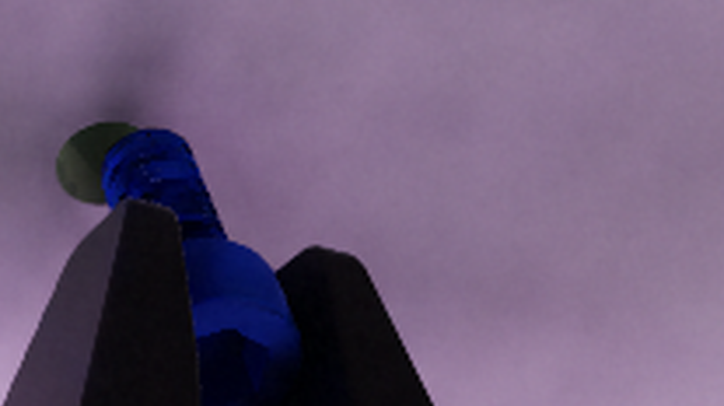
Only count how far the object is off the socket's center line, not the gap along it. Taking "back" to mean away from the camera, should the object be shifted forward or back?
back
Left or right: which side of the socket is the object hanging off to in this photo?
right
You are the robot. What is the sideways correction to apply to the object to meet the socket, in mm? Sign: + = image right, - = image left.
-3 mm
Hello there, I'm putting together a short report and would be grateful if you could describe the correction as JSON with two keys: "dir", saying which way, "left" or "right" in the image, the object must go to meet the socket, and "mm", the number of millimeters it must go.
{"dir": "left", "mm": 3}
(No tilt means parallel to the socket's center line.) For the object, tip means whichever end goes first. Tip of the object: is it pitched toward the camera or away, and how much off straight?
Away, 2°
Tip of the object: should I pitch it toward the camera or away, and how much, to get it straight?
Toward, 2°
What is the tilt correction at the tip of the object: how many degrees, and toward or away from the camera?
2° toward the camera
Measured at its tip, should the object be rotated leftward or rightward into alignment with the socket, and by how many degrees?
Rightward, 2°
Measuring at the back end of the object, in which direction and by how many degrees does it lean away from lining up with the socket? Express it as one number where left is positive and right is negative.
-2°
